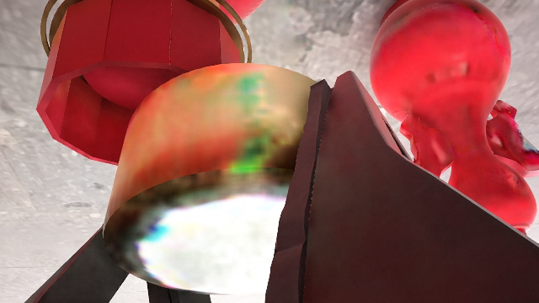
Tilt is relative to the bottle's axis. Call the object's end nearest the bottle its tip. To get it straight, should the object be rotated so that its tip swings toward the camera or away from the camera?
Toward the camera
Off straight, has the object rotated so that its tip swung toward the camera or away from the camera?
Away from the camera
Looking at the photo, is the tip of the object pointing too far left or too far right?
It's pointing too far right.
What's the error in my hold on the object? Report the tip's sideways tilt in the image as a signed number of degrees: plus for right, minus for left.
2°
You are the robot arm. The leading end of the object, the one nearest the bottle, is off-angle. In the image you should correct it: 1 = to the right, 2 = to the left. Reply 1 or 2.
2
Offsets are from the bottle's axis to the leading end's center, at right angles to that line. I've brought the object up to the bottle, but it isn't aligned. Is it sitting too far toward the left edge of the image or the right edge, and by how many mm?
The right edge, 19 mm
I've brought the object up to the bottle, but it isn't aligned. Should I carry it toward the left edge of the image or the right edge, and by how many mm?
The left edge, 19 mm
